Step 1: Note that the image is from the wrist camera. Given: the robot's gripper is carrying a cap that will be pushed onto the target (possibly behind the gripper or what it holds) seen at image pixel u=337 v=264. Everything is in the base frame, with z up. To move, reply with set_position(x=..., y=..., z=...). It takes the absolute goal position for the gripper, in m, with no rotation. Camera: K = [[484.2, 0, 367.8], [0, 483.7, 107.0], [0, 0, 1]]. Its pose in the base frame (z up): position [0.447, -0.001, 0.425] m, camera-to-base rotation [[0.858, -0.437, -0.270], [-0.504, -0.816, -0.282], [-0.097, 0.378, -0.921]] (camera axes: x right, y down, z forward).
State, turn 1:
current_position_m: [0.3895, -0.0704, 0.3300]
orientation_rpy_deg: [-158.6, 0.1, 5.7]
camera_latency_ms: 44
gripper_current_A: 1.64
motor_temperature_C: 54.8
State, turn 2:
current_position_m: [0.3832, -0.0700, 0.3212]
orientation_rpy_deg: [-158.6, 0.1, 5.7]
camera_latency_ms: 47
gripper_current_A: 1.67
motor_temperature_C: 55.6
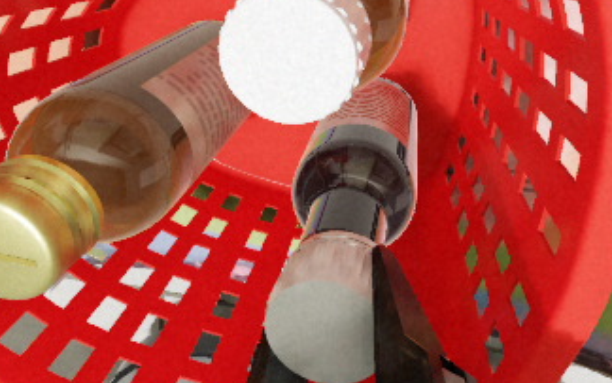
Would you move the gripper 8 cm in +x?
set_position(x=0.4632, y=-0.0700, z=0.3212)
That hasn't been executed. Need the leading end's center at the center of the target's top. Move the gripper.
set_position(x=0.3831, y=-0.0664, z=0.3186)
